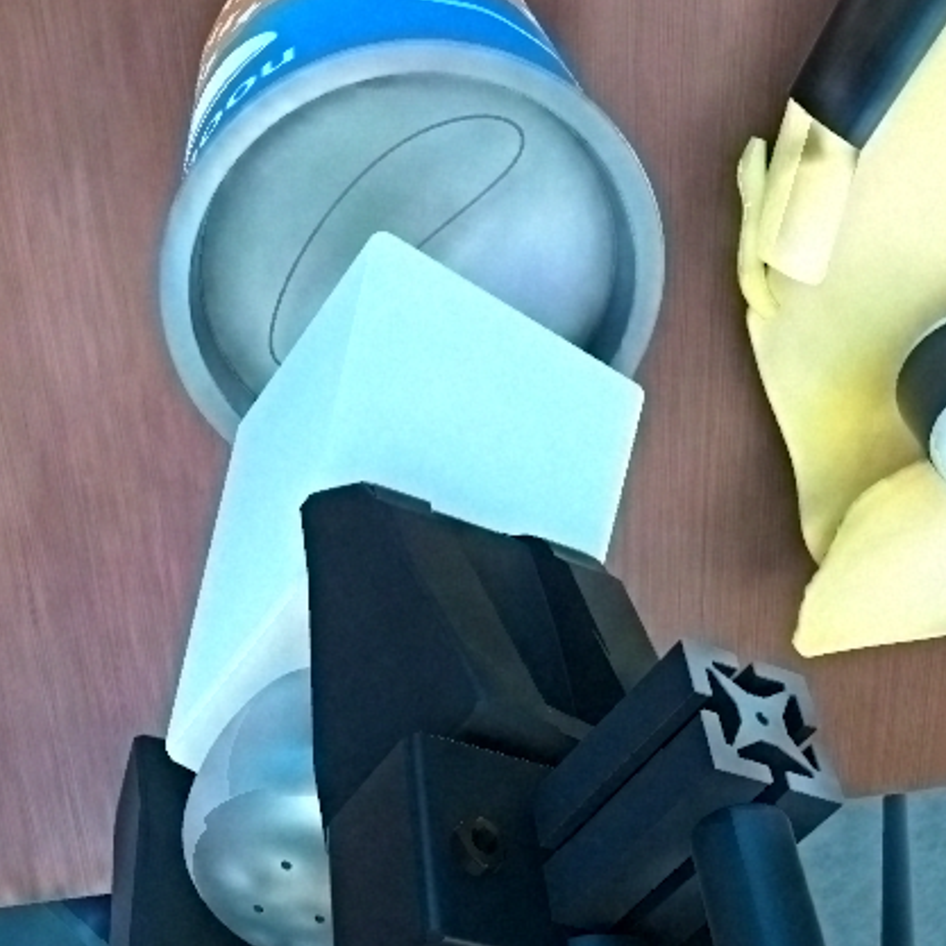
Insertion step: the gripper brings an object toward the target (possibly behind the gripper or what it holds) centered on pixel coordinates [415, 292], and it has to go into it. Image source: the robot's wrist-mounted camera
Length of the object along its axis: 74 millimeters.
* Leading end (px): [436, 406]
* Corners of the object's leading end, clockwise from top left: [380, 220], [650, 386], [486, 569], [236, 426]
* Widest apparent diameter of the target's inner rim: 447 px
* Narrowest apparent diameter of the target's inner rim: 403 px
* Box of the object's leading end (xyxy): [236, 220, 650, 569]
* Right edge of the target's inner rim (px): [633, 236]
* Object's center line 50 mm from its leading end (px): [365, 709]
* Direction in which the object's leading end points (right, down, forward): [0.14, -0.56, 0.81]
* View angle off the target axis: 26°
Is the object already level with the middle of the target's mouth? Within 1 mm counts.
No
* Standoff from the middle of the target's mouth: 24.9 mm
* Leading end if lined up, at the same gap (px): [438, 380]
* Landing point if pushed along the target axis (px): [414, 316]
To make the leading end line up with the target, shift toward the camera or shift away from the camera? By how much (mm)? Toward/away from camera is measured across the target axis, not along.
Toward, 3.3 mm
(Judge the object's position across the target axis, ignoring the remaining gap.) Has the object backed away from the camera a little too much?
Yes
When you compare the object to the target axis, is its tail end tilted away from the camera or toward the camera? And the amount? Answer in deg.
Away, 3°
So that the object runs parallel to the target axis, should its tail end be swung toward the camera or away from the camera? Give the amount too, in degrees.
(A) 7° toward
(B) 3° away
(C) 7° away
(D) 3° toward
D
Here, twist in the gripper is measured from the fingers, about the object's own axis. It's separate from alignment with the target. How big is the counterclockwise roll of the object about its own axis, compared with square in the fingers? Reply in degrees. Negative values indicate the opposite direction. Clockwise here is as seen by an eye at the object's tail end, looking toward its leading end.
-2
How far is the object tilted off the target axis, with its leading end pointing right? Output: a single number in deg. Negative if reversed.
16
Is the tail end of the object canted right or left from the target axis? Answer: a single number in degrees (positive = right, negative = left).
-16
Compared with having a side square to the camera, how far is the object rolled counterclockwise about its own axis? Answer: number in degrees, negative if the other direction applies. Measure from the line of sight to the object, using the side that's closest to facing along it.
-21
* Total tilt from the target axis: 16°
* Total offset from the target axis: 3.5 mm
